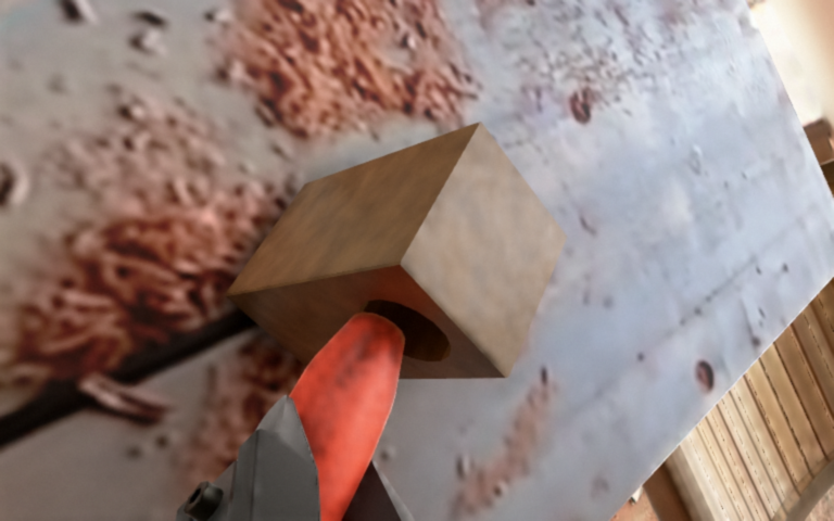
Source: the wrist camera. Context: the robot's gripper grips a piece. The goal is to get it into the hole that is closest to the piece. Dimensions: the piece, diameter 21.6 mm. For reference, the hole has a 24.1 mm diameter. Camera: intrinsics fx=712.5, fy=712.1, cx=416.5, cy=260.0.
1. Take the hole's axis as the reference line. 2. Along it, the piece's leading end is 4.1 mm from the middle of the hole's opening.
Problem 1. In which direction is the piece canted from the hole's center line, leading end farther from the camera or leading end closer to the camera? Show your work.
Leading end at (377, 331)
20 mm back along its center line: (342, 402)
If it were straight, that would be at (337, 403)
The difference has a component of 2.2 px closer to the camera
At about 1.52 px/mm, that's 2.2 / 1.52 = 1.4 mm
Its tail end leans asin(1.4 / 20) = 4° that way, so its leading end points farther from the camera
Answer: Farther
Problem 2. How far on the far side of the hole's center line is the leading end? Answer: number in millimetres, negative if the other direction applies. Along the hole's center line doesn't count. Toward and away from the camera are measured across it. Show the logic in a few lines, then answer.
Leading end at (377, 331), hole at (404, 331)
Gap along the axis ≈ 4.1 mm
Pushed straight in, it lands at (385, 317)
Its miss has a component of 3.4 px closer to the camera
Scale that way ≈ 1.86 px/mm
Offset = 3.4 / 1.86 = 1.8 mm
Answer: -1.8
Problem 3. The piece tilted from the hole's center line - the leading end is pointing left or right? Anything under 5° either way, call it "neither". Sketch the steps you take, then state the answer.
Leading end at (377, 331)
20 mm back along its center line: (342, 402)
If it were straight, that would be at (337, 403)
The difference has a component of 3.4 px right
At about 4.54 px/mm, that's 3.4 / 4.54 = 0.7 mm
Its tail end leans asin(0.7 / 20) = 2° that way, so its leading end points left
Answer: neither
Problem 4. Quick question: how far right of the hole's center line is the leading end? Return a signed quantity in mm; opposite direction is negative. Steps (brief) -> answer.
Leading end at (377, 331), hole at (404, 331)
Gap along the axis ≈ 4.1 mm
Pushed straight in, it lands at (385, 317)
Its miss has a component of 23.4 px left
Scale that way ≈ 4.17 px/mm
Offset = 23.4 / 4.17 = 5.6 mm
Answer: -5.6
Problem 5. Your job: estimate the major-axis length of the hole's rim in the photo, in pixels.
100 px
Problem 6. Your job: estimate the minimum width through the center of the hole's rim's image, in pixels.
45 px
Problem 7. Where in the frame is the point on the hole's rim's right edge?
(449, 356)
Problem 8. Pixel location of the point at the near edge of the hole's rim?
(416, 310)
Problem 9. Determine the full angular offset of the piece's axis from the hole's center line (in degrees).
5°
